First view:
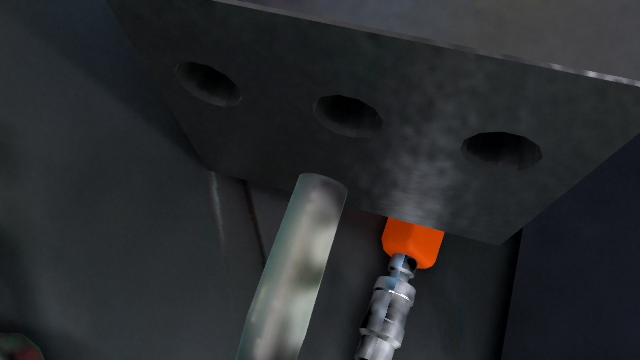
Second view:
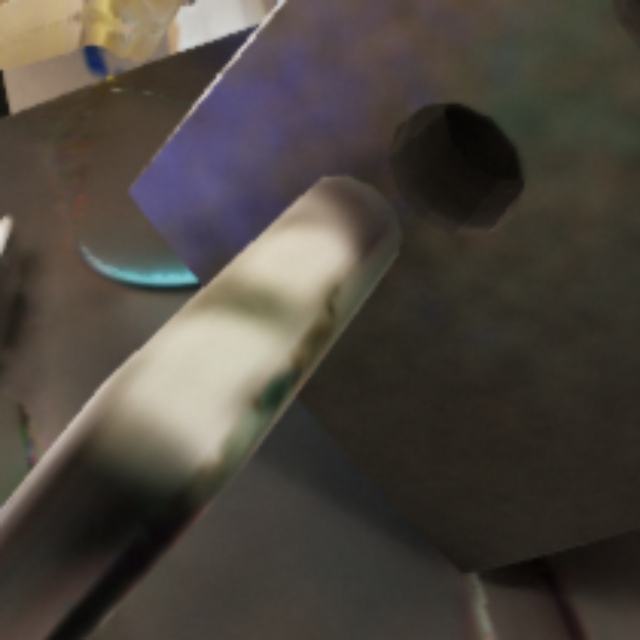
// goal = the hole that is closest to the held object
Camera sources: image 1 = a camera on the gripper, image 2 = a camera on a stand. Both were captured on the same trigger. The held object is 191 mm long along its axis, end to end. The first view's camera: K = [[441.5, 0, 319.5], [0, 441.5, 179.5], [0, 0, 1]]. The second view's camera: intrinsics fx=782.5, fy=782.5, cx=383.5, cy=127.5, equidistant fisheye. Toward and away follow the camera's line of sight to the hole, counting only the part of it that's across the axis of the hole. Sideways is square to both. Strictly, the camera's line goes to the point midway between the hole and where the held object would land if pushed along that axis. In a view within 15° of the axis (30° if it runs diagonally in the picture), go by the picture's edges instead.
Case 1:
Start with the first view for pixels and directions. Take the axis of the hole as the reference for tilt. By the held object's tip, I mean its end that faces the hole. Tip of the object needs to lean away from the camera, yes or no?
Yes

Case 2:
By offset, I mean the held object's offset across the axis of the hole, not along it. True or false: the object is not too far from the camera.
True

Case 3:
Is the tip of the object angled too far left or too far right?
Too far right
